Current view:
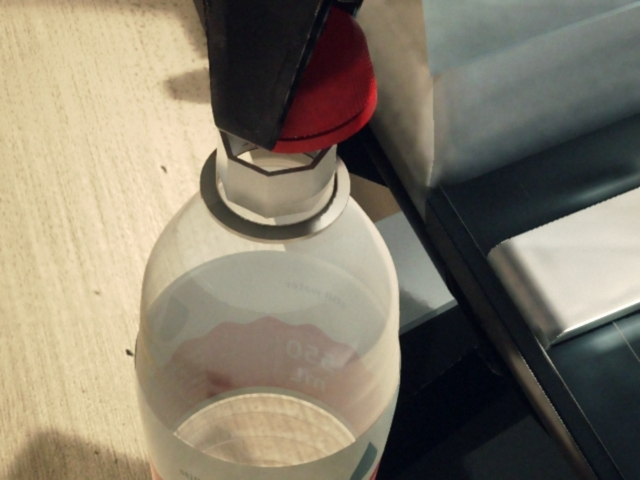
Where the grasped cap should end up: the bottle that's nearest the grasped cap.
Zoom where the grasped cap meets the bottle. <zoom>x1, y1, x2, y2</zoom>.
<zoom>120, 0, 430, 310</zoom>
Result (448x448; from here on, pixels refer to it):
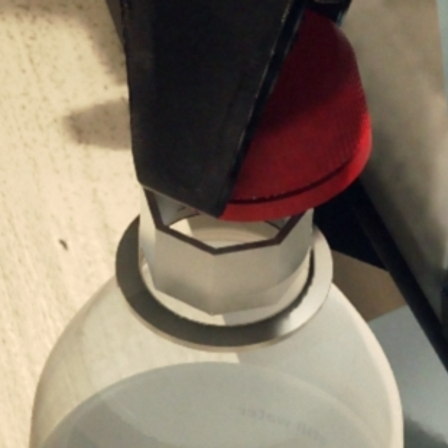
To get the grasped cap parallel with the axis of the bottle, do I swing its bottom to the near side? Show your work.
If it were straight, the grasped cap would be seen about 45° from end-on
It's seen about 52° from end-on
Its upper end leans 52 - 45 = 7° to the far side, so its bottom points to the near side
Answer: no
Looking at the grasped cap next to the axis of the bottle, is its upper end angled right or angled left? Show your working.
Bottom at (266, 152)
10 mm back along its center line: (255, 97)
If it were straight, that would be at (269, 102)
The difference has a component of 14.4 px left
At about 7.06 px/mm, that's 14.4 / 7.06 = 2.0 mm
Its upper end leans asin(2.0 / 10) = 12° that way, so its bottom points right
Answer: left
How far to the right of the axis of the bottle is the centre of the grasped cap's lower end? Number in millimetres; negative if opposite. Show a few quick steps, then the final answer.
Bottom at (266, 152), bottle at (226, 191)
Gap along the axis ≈ 7.3 mm
Pushed straight on, it lands at (265, 187)
Its miss has a component of 38.8 px right
Scale that way ≈ 6.79 px/mm
Offset = 38.8 / 6.79 = 5.7 mm
Answer: 5.7
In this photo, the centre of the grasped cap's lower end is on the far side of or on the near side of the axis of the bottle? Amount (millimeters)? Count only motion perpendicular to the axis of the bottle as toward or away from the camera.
far side, 1.1 mm
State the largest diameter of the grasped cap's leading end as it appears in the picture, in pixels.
212 px
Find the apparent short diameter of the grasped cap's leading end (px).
130 px
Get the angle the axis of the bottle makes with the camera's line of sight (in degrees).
44 deg
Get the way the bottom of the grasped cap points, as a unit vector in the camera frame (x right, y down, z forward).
[0.16, 0.72, 0.68]
